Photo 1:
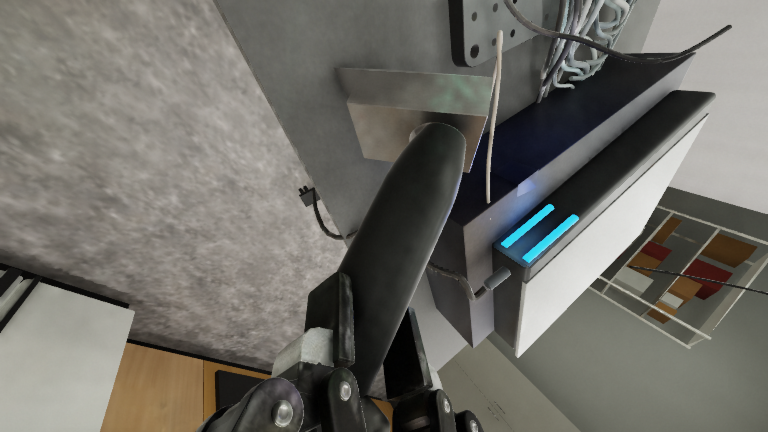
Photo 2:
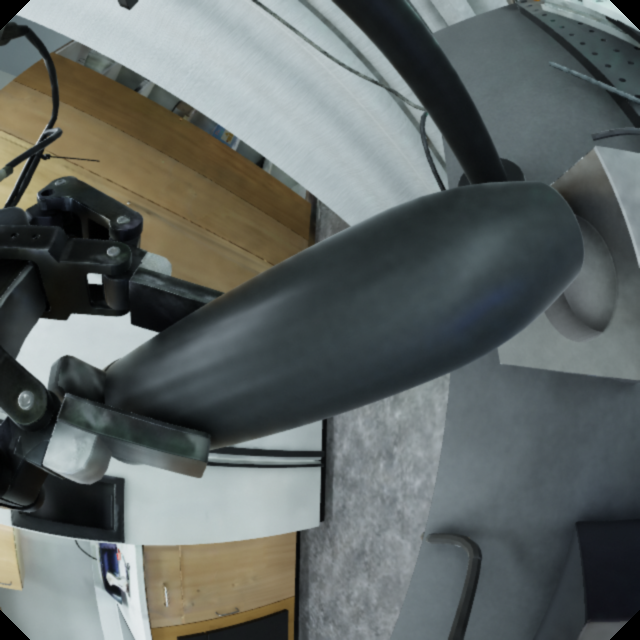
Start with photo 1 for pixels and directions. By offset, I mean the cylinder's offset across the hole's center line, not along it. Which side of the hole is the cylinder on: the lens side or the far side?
the lens side
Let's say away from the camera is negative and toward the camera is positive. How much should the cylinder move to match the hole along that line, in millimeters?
-12.3 mm
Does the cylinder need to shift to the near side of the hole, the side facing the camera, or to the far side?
far
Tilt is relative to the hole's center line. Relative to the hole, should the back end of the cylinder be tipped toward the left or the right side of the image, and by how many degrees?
Toward the right side, 11.9 degrees
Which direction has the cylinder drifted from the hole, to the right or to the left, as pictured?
It has drifted to the right.
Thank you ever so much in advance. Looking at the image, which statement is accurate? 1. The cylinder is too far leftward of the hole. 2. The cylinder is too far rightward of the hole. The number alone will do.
2
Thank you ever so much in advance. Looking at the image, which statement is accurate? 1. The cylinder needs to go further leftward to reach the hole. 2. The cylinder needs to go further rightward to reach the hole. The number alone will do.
1
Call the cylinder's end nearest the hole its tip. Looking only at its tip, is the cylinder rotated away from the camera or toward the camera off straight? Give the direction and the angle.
Toward the camera, 11.6°
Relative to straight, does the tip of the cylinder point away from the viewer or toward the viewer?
toward
